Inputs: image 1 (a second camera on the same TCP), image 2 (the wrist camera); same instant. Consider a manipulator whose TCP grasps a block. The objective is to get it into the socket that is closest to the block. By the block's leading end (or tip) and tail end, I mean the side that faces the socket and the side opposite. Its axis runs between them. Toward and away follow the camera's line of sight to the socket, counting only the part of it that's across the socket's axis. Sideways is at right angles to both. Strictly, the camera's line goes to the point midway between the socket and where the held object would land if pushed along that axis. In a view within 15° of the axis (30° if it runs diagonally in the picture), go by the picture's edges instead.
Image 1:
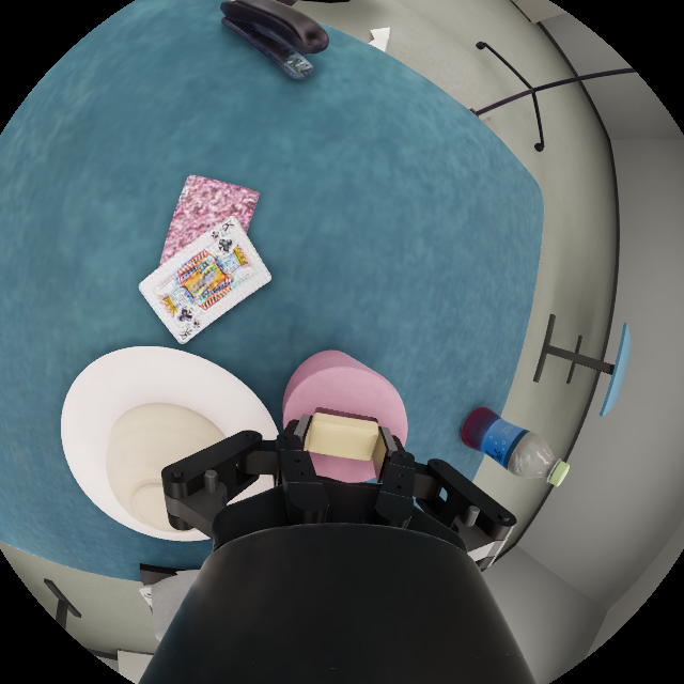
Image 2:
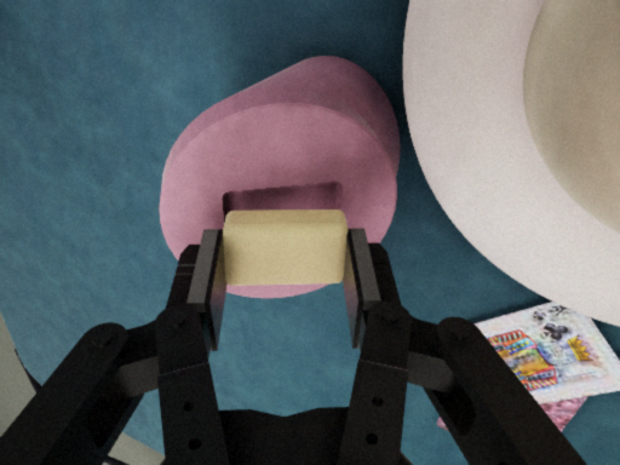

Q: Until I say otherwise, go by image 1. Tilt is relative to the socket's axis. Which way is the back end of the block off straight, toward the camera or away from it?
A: Away from the camera, by 9°.

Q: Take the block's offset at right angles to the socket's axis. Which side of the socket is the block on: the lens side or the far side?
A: the lens side

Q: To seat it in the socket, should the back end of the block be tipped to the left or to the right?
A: left

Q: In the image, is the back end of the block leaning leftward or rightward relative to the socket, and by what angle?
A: Rightward, 10°
